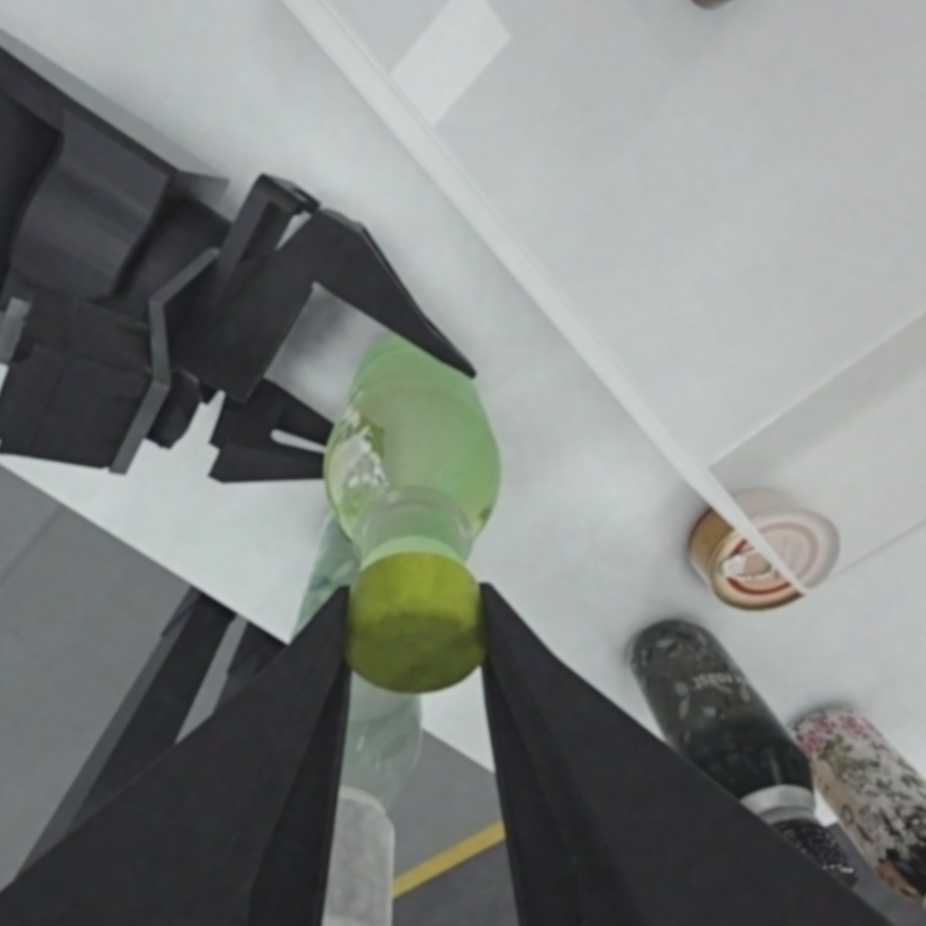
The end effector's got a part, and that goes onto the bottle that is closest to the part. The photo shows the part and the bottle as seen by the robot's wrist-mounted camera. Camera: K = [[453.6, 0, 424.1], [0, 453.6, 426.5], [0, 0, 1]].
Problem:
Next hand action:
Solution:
Swing the part's tail end 6° toward the camera, pivoting on its leading end. Move the part 1.7 mm toward the camera. Then guide it straight on.

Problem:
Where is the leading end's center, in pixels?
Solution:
[415, 600]

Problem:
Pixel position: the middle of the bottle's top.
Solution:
[413, 580]

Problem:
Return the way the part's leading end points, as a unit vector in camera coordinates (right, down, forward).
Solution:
[-0.02, -0.49, 0.87]

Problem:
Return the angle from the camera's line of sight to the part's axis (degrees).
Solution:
50°

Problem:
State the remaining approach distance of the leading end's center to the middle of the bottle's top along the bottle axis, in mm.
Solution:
4.3 mm

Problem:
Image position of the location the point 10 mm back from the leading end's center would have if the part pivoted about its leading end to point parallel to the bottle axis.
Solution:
[415, 635]

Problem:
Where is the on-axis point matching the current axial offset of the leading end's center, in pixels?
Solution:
[413, 594]

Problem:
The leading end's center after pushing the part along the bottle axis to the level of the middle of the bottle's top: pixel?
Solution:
[414, 586]
